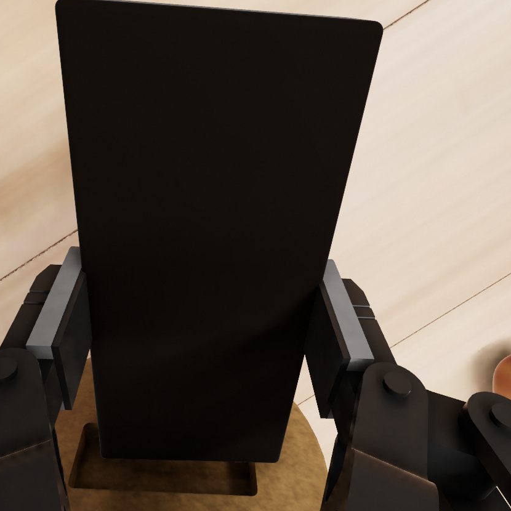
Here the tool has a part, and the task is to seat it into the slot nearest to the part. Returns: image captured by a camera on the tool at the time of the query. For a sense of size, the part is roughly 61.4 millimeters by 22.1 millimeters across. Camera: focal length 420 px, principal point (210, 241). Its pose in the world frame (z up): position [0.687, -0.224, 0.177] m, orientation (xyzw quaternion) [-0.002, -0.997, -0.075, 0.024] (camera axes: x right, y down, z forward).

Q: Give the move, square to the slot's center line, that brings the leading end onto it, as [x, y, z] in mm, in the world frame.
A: [8.5, 1.6, 5.7]
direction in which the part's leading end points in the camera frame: [-0.07, 0.86, 0.50]

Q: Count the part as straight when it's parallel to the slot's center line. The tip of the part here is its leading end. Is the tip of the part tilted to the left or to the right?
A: The tip is tilted to the right.
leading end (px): (191, 434)

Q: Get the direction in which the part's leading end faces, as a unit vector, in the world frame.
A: [0.05, 0.93, -0.37]

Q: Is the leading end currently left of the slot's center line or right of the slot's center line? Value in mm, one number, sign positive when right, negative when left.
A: 8.0

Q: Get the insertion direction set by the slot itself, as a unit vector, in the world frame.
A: [0.08, 0.92, -0.38]
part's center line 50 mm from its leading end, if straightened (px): (203, 332)

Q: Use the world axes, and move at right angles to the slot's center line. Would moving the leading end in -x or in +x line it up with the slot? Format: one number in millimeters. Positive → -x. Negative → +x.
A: -8.5
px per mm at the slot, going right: 2.8
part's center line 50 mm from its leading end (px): (198, 330)
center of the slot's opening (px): (166, 457)

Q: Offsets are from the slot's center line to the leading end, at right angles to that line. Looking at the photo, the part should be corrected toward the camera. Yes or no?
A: Yes

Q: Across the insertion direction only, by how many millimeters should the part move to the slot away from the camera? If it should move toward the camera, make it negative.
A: -6.5 mm

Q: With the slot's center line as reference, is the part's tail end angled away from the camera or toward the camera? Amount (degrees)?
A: away, 1 degree

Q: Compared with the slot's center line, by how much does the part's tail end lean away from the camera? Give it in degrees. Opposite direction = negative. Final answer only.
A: 1
